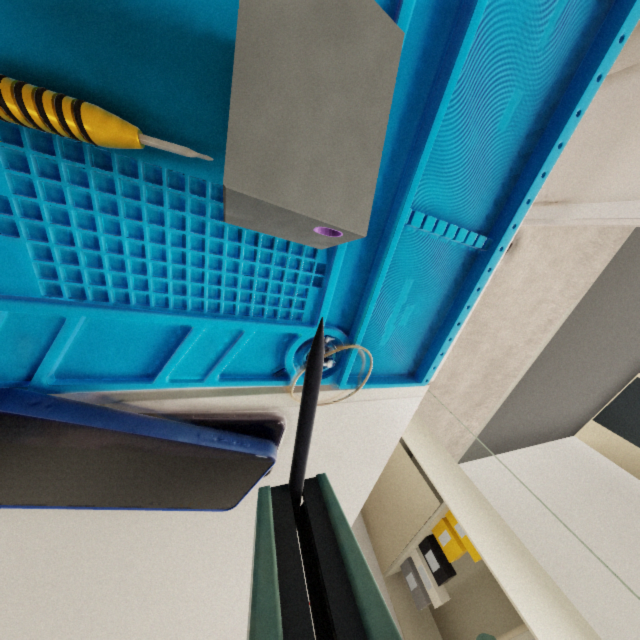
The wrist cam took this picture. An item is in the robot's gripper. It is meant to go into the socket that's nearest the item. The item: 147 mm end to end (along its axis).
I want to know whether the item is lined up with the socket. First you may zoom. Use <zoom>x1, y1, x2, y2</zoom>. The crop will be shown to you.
<zoom>200, 180, 470, 450</zoom>
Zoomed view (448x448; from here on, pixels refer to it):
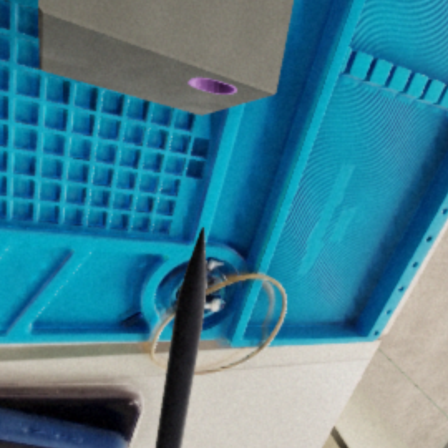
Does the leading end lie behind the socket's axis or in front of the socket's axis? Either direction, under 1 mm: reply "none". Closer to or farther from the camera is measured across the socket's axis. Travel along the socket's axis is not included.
in front
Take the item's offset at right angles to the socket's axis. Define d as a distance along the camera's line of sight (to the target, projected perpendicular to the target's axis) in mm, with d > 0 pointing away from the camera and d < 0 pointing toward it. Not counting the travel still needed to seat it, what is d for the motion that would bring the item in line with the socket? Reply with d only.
1.8
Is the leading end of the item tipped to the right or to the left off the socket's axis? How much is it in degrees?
left, 1°
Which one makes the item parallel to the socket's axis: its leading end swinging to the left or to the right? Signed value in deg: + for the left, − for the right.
-1
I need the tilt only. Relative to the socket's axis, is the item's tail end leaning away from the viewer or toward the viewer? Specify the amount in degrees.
away, 4°
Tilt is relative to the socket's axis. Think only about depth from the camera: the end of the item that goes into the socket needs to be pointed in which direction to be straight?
Away from the camera
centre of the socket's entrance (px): (212, 86)
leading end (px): (203, 227)
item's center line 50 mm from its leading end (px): (171, 430)
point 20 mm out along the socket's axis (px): (196, 186)
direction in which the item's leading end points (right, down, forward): [0.15, -0.97, -0.21]
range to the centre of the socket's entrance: 7.1 cm
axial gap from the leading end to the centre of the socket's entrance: 0.0281 m
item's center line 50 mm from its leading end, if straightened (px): (166, 442)
